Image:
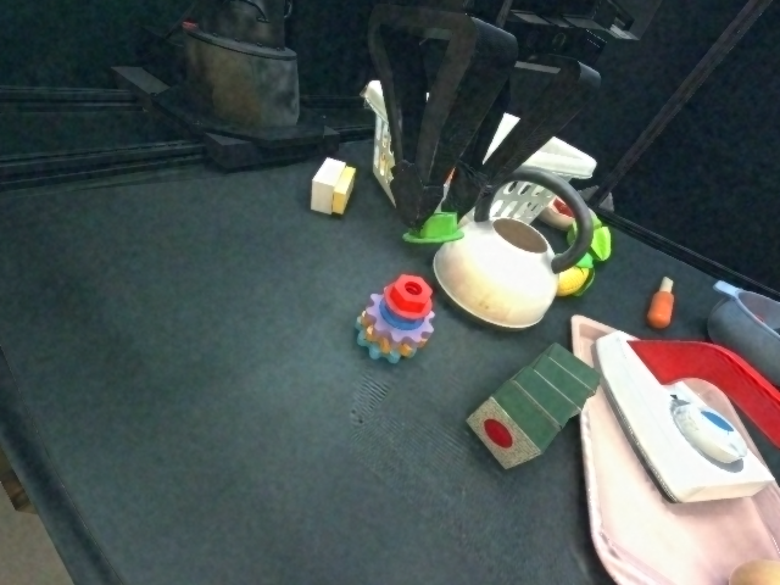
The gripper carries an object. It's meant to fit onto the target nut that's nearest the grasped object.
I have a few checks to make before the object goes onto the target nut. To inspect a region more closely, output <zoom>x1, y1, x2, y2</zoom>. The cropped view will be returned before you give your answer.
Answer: <zoom>360, 180, 490, 310</zoom>
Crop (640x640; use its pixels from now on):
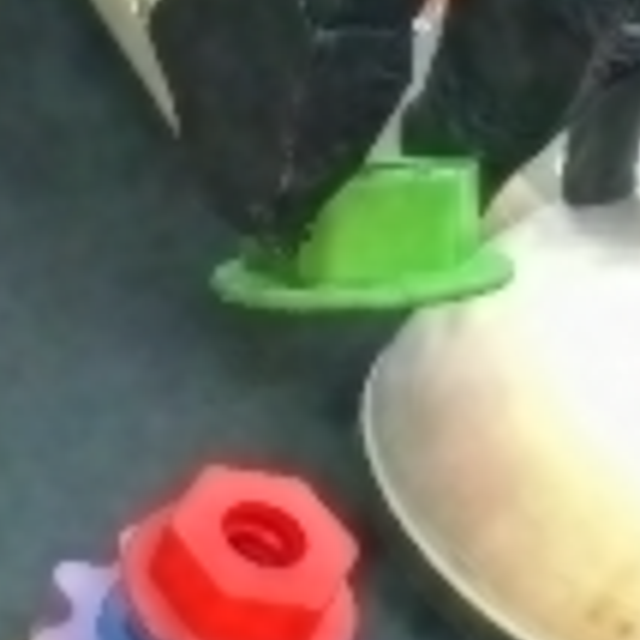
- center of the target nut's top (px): (265,531)
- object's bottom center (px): (360,285)
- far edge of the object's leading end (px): (390,261)
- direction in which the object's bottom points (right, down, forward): [0.06, 0.94, 0.35]
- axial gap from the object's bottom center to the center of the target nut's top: 39.0 mm
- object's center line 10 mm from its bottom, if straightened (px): (393,210)
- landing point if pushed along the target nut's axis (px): (258,522)

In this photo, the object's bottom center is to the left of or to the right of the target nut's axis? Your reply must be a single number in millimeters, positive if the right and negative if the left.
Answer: -1.4

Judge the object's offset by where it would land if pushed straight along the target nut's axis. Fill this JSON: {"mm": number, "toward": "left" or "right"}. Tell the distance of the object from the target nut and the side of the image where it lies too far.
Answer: {"mm": 1.4, "toward": "left"}

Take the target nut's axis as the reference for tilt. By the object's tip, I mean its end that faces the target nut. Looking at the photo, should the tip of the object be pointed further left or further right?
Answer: It should be pointed further left.

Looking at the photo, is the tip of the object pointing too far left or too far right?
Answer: It's pointing too far right.

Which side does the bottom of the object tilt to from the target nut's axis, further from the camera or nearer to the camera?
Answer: nearer

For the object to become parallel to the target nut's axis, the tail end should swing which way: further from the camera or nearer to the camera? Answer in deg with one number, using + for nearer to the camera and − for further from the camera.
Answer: 19

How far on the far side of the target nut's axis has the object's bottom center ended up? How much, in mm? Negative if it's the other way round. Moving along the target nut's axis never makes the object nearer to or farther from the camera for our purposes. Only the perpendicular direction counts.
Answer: 1.0

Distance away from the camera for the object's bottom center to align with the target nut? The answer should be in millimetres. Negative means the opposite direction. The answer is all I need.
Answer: -1.0
